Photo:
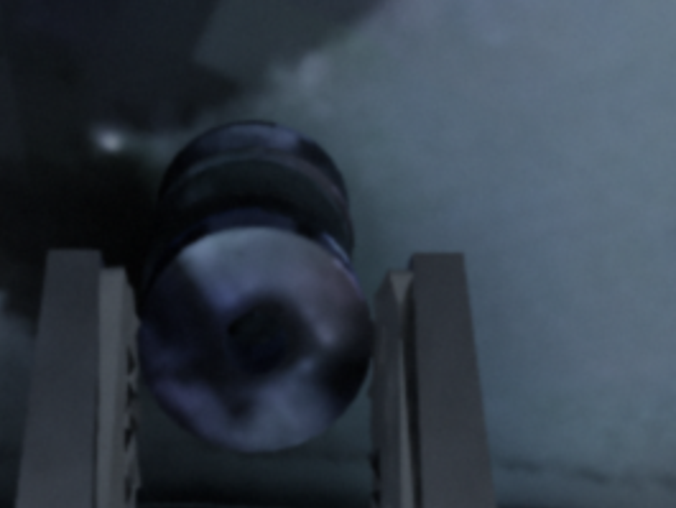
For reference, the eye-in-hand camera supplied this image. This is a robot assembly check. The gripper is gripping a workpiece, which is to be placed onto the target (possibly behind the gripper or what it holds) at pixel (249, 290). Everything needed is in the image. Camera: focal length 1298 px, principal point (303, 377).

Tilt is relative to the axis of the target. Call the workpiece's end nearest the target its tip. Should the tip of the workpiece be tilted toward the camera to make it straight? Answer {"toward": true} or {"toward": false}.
{"toward": true}
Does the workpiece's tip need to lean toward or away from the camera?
It needs to lean toward the camera.
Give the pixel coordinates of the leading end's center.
(253, 316)
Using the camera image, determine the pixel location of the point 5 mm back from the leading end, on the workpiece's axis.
(254, 331)
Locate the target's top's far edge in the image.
(249, 383)
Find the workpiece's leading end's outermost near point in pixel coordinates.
(253, 206)
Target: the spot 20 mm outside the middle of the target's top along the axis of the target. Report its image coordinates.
(249, 389)
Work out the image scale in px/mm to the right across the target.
9.8
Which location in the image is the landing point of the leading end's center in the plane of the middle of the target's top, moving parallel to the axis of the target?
(253, 292)
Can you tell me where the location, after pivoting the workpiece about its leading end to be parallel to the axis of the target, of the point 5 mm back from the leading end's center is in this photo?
(253, 340)
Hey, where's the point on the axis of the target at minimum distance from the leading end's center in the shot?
(249, 314)
